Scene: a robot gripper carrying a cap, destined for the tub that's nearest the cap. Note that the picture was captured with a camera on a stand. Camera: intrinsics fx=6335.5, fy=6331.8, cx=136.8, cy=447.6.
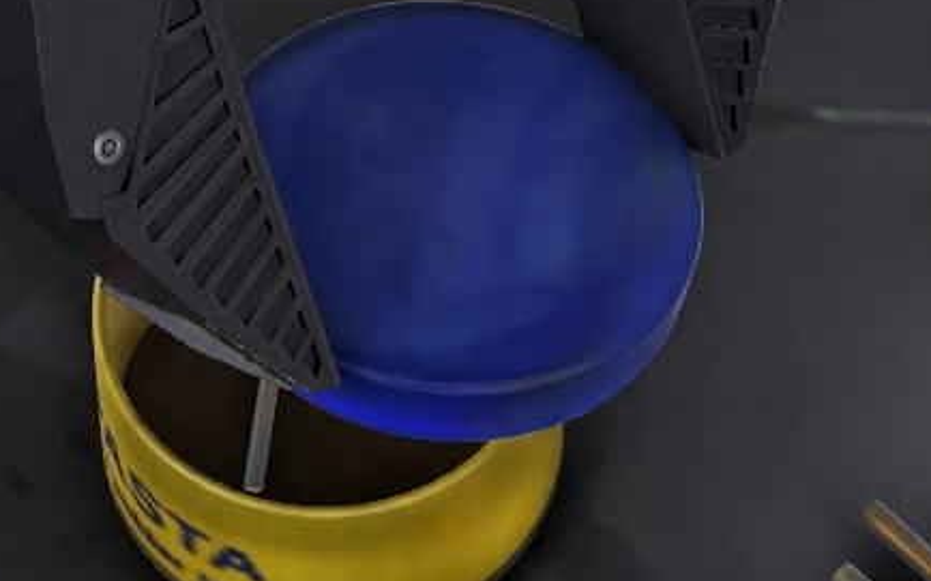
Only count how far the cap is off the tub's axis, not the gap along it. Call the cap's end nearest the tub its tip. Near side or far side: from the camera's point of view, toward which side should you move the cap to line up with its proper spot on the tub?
Near side
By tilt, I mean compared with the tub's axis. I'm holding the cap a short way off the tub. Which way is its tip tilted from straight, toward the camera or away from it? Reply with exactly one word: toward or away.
toward
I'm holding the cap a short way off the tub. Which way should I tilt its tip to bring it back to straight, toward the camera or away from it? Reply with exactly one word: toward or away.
away
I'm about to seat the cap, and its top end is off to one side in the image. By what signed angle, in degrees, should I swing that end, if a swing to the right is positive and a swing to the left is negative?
-4.4°
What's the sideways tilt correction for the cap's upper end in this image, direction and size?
Left, 4.4°
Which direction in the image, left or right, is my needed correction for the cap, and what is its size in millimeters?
Left, 16 mm
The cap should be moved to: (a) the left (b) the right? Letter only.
a
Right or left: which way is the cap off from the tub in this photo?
It's off to the right.
